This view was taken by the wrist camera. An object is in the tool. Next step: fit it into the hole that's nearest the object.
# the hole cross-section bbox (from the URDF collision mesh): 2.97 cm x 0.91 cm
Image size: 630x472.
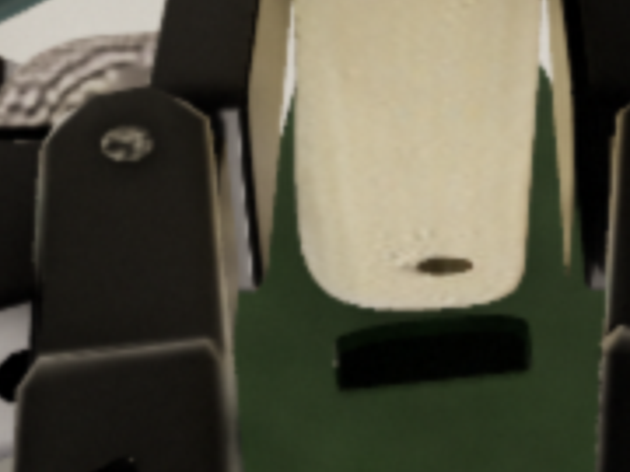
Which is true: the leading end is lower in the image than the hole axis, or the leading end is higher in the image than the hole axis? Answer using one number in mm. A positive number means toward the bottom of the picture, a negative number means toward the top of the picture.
-2

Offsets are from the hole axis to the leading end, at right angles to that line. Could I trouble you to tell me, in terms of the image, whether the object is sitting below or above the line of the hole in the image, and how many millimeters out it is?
Above, 2 mm

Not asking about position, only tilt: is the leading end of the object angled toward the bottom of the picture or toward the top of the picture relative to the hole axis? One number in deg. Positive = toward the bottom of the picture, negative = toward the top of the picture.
7

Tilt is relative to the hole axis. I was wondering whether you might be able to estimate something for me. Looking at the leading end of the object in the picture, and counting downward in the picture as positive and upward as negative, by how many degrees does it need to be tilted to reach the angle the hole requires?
-7°

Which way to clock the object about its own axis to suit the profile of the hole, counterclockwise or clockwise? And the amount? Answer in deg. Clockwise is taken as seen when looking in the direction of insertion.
counterclockwise, 5 deg

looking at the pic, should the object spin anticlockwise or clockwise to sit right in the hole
anticlockwise

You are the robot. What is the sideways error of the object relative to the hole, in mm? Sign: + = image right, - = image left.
-2 mm

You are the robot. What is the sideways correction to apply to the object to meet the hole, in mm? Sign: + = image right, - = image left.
+2 mm

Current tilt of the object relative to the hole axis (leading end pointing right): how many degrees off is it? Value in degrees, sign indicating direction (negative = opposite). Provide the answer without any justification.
1
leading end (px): [419, 289]
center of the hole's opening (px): [432, 349]
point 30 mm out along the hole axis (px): [434, 310]

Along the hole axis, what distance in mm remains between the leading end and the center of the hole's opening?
Unclear when looking along the axis: about 9 to 39 mm. A side view would settle it.
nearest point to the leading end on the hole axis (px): [435, 308]
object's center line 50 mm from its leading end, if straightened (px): [421, 198]
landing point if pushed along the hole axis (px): [419, 332]
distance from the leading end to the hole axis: 3 mm
